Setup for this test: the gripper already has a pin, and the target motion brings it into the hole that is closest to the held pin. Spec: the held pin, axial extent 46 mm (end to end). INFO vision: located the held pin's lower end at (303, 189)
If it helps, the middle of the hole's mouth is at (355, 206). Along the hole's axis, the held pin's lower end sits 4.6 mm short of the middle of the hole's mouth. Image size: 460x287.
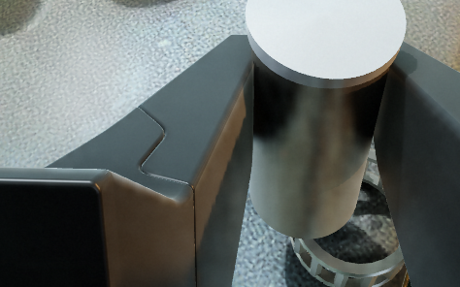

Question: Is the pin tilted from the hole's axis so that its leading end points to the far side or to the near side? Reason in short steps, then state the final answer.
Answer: If it were straight, the pin would be seen about 19° from end-on
It's seen about 30° from end-on
Its back end leans 30 - 19 = 11° to the far side, so its leading end points to the near side
Answer: Near side
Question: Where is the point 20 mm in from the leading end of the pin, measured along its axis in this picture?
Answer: (311, 125)
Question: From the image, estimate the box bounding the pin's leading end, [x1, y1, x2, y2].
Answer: [249, 143, 357, 240]
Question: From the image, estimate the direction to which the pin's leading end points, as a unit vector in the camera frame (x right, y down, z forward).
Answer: [0.00, 0.72, 0.69]
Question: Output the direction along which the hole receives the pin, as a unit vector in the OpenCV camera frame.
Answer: [0.03, 0.58, 0.81]
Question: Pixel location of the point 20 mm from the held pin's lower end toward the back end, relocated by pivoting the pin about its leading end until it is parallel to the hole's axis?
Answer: (308, 146)
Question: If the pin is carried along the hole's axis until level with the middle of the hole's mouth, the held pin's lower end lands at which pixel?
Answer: (302, 197)
